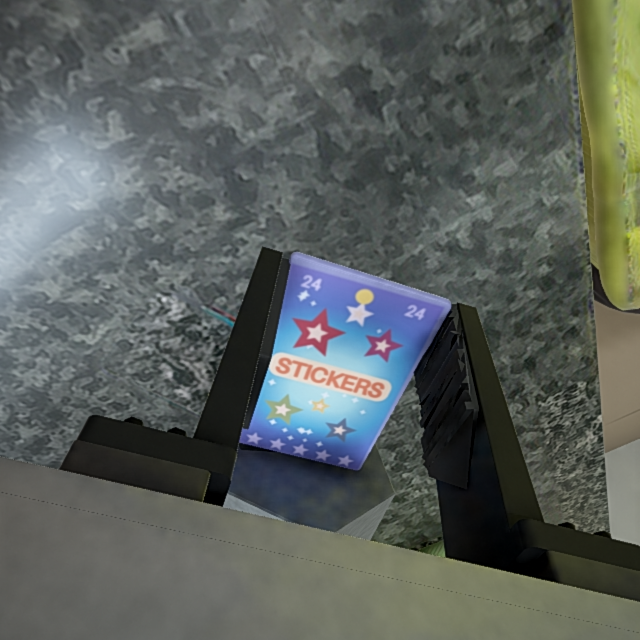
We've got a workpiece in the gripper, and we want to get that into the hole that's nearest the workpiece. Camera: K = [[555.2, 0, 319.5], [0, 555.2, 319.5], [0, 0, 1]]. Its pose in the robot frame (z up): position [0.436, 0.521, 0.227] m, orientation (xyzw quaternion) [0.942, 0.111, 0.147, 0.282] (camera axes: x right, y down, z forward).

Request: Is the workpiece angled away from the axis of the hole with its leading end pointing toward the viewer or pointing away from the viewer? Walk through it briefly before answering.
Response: If it were straight, the workpiece would be seen about 47° from end-on
It's seen about 41° from end-on
Its tail end leans 47 - 41 = 6° toward the viewer, so its leading end points away from the viewer
So: away
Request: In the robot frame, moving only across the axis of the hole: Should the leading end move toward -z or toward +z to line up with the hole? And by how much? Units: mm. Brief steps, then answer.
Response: Move to the right ≈ 0.6 mm, along [0.89, 0.00, 0.45]
Move away from the viewer ≈ 5.4 mm, along [0.45, 0.00, -0.89]
z: 0.6 × 0.45 + 5.4 × -0.89 = -4.5 mm
So: -z, 4.5 mm
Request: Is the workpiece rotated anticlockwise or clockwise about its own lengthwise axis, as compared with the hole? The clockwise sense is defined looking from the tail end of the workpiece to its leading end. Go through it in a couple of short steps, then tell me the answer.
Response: Across its leading end, its midline runs from [239, 441] to [356, 469]
Matched to the hole, that would run from [238, 453] to [354, 456]
So it's rolled about 15° clockwise
So: clockwise
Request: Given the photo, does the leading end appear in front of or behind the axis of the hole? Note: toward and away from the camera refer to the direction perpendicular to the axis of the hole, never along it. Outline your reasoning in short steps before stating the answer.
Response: Leading end at [298, 455], hole at [302, 449]
Gap along the axis ≈ 1.6 mm
Pushed straight in, it lands at [297, 458]
Its miss has a component of 9.7 px toward the viewer
Scale that way ≈ 1.79 px/mm
Offset = 9.7 / 1.79 = 5.4 mm
So: in front
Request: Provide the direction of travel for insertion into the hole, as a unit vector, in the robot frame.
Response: [0.00, -1.00, 0.00]
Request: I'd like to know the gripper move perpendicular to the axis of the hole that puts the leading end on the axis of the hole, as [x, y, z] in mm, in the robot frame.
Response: [3.0, 0.0, -4.5]
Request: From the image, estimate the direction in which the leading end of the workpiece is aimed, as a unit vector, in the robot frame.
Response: [0.03, -1.00, -0.09]
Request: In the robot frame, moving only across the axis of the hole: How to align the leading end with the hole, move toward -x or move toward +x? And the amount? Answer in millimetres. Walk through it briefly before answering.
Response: Move to the right ≈ 0.6 mm, along [0.89, 0.00, 0.45]
Move away from the viewer ≈ 5.4 mm, along [0.45, 0.00, -0.89]
x: 0.6 × 0.89 + 5.4 × 0.45 = 3.0 mm
So: +x, 3.0 mm
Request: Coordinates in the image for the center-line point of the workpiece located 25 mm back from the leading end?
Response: [316, 412]
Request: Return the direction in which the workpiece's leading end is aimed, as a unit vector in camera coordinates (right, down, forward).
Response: [-0.28, 0.77, 0.58]
